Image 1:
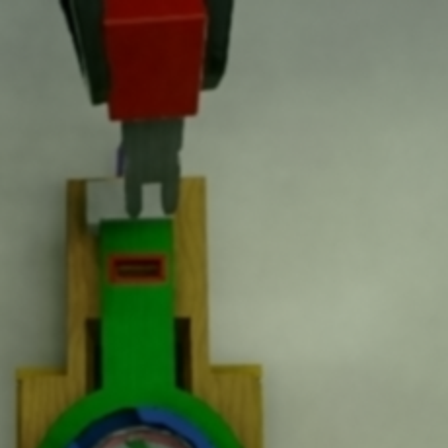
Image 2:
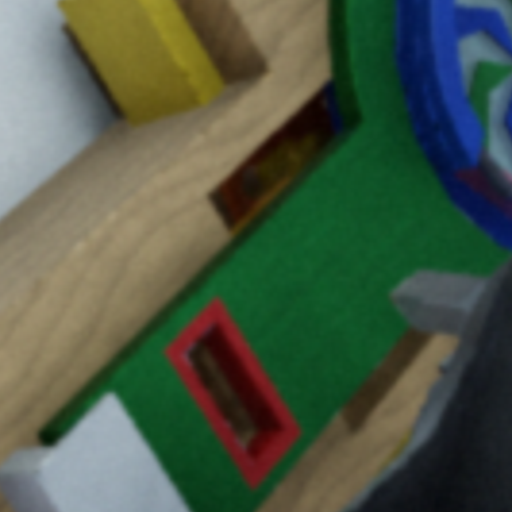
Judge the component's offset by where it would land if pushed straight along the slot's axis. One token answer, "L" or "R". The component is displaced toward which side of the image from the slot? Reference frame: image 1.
R

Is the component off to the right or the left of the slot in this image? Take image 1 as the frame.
The right

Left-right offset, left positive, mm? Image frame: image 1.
-4.8 mm

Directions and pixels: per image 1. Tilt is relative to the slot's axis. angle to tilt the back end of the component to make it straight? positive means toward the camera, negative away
+17°
